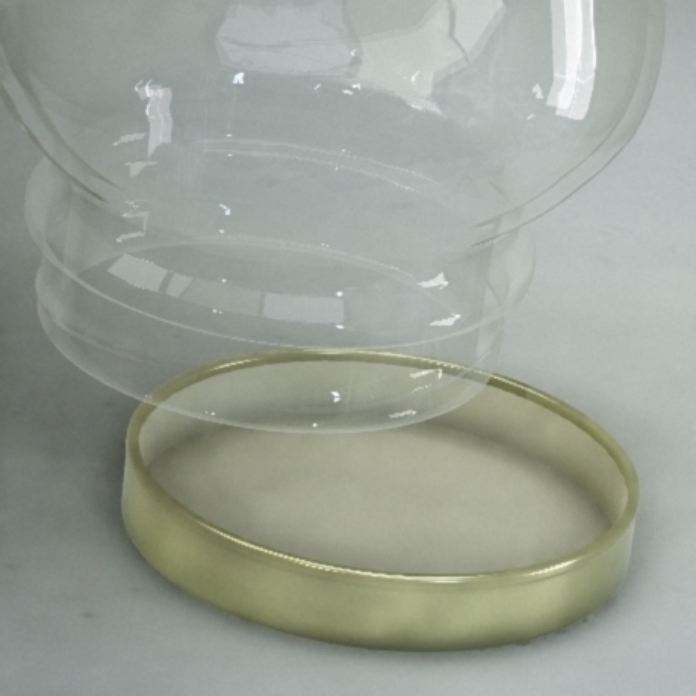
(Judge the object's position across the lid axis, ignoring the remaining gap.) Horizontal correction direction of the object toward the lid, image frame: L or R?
R

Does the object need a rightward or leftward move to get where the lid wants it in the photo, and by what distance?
Rightward, 16.7 mm

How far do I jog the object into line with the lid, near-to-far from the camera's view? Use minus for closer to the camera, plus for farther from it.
-3.6 mm

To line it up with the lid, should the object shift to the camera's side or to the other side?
the camera's side

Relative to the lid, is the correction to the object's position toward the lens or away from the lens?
Toward the lens
